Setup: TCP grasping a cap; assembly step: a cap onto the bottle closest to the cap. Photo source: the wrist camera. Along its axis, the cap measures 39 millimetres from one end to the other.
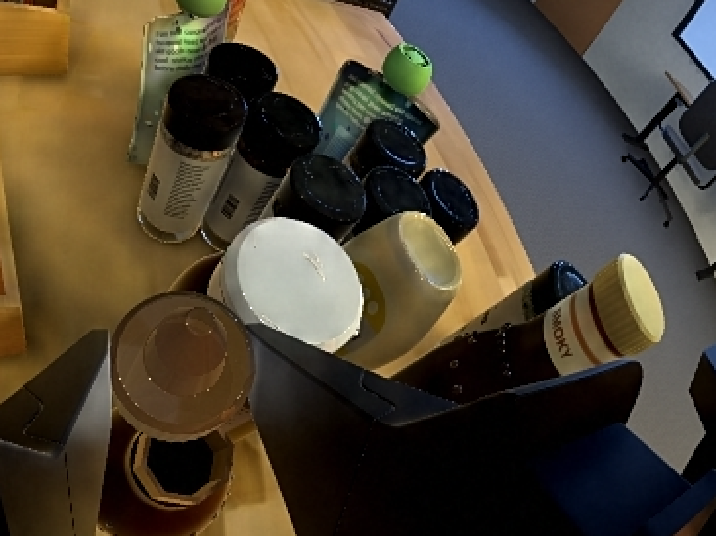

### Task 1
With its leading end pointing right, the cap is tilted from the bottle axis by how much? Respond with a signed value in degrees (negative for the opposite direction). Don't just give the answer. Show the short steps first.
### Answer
Leading end at (175, 376)
30 mm back along its center line: (192, 338)
If it were straight, that would be at (214, 327)
The difference has a component of 22.2 px left
At about 5.52 px/mm, that's 22.2 / 5.52 = 4.0 mm
Its rear end leans asin(4.0 / 30) = 8° that way, so its leading end points right
Answer: 8
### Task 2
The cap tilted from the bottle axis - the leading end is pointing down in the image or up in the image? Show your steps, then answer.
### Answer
Leading end at (175, 376)
30 mm back along its center line: (192, 338)
If it were straight, that would be at (214, 327)
The difference has a component of 10.1 px down in the image
At about 5.37 px/mm, that's 10.1 / 5.37 = 1.9 mm
Its rear end leans asin(1.9 / 30) = 4° that way, so its leading end points up in the image
Answer: Up
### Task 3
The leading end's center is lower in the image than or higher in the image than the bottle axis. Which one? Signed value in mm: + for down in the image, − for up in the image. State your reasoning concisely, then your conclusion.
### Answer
Leading end at (175, 376), bottle at (188, 455)
Gap along the axis ≈ 16.7 mm
Pushed straight on, it lands at (161, 394)
Its miss has a component of 60.9 px up in the image
Scale that way ≈ 3.77 px/mm
Offset = 60.9 / 3.77 = 16.2 mm
Answer: -16.2
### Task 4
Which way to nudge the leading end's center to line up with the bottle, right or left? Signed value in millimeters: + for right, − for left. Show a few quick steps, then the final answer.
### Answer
Leading end at (175, 376), bottle at (188, 455)
Gap along the axis ≈ 16.7 mm
Pushed straight on, it lands at (161, 394)
Its miss has a component of 25.5 px left
Scale that way ≈ 3.8 px/mm
Offset = 25.5 / 3.8 = 6.7 mm
Answer: 6.7
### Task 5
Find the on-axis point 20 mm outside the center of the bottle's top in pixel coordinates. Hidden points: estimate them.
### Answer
(212, 443)
